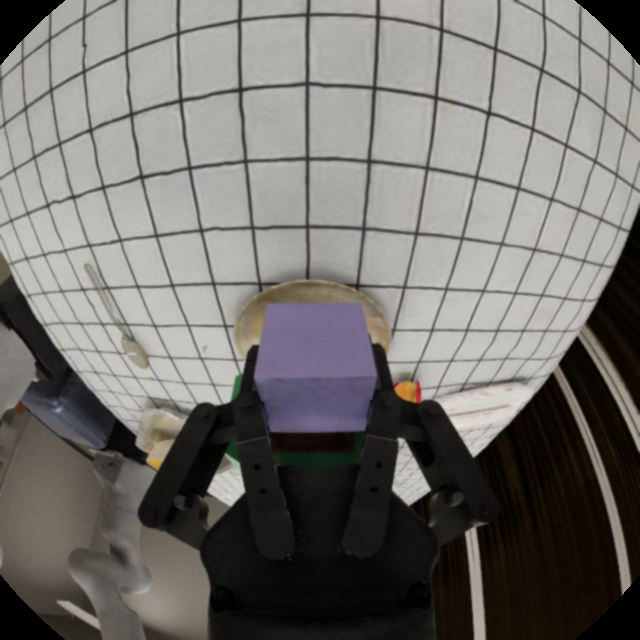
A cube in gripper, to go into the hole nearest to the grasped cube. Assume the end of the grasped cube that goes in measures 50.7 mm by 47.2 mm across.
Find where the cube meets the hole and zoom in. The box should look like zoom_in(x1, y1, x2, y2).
zoom_in(220, 260, 450, 490)
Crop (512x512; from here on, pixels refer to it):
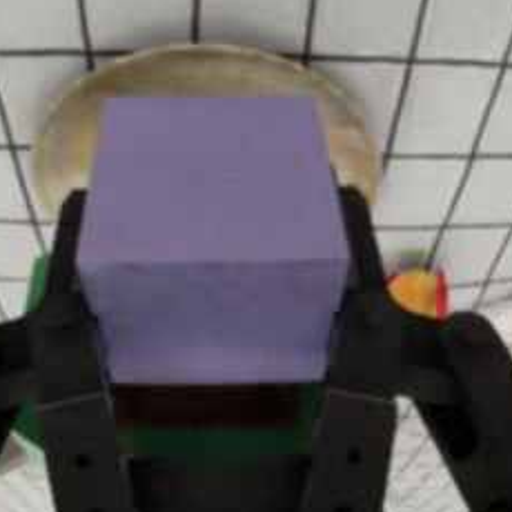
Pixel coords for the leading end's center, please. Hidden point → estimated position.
[216, 305]
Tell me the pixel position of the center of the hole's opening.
[187, 339]
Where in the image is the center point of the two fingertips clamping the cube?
[214, 205]
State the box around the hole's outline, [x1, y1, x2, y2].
[83, 265, 291, 420]
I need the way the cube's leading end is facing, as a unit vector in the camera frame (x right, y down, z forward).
[-0.01, 0.76, 0.65]
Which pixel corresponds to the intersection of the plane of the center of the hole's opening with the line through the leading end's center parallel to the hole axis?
[216, 332]
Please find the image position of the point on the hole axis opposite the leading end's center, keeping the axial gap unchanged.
[185, 312]
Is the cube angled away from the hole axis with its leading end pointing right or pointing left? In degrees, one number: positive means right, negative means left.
0
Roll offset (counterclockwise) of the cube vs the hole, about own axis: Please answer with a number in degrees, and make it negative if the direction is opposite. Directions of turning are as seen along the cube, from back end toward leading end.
0
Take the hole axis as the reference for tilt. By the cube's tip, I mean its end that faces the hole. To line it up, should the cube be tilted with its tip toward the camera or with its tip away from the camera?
Tilt it 2° with its tip away from the camera.
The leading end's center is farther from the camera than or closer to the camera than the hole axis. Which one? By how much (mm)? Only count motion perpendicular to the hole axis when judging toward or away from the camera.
1.8 mm farther
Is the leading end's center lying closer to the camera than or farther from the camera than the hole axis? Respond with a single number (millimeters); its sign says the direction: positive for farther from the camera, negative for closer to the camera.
1.8
